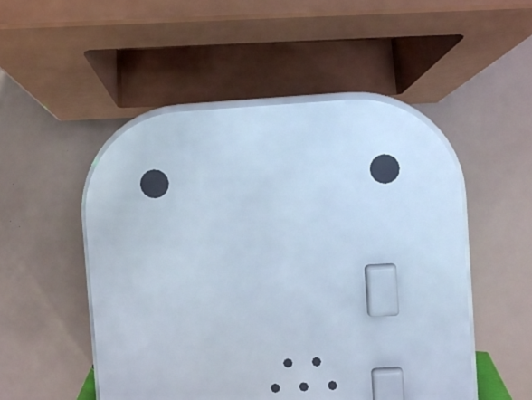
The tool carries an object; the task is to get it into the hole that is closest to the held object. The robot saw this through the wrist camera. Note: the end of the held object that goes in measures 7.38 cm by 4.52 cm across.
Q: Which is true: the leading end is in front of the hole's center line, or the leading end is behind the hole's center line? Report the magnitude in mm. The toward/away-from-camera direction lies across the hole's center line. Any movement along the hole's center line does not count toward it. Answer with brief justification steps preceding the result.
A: Leading end at (265, 100), hole at (268, 76)
Gap along the axis ≈ 6.6 mm
Pushed straight in, it lands at (263, 72)
Its miss has a component of 4.5 px toward the viewer
Scale that way ≈ 1.23 px/mm
Offset = 4.5 / 1.23 = 3.7 mm
Answer: 3.7 mm in front

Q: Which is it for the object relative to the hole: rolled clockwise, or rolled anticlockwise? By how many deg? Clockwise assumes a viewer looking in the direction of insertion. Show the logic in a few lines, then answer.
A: Across its leading end, its midline runs from (159, 108) to (374, 92)
Matched to the hole, that would run from (157, 107) to (371, 93)
So it's rolled about 7° anticlockwise
Answer: 7° anticlockwise

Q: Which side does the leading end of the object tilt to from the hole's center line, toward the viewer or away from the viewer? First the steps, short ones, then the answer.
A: If it were straight, the object would be seen about 76° from end-on
It's seen about 89° from end-on
Its back end leans 89 - 76 = 13° away from the viewer, so its leading end points toward the viewer
Answer: Toward

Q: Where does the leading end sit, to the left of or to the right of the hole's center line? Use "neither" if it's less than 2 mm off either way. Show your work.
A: Leading end at (265, 100), hole at (268, 76)
Gap along the axis ≈ 6.6 mm
Pushed straight in, it lands at (263, 72)
Its miss has a component of 4.0 px to the left
Scale that way ≈ 4.35 px/mm
Offset = 4.0 / 4.35 = 0.9 mm
Answer: neither

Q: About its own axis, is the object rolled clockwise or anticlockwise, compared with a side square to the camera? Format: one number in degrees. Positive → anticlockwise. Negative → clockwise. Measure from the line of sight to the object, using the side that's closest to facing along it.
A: 1
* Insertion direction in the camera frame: [-0.06, -0.98, 0.18]
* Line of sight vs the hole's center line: 74°
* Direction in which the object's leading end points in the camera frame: [-0.07, -1.00, -0.04]
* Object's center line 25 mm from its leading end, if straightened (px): (273, 211)
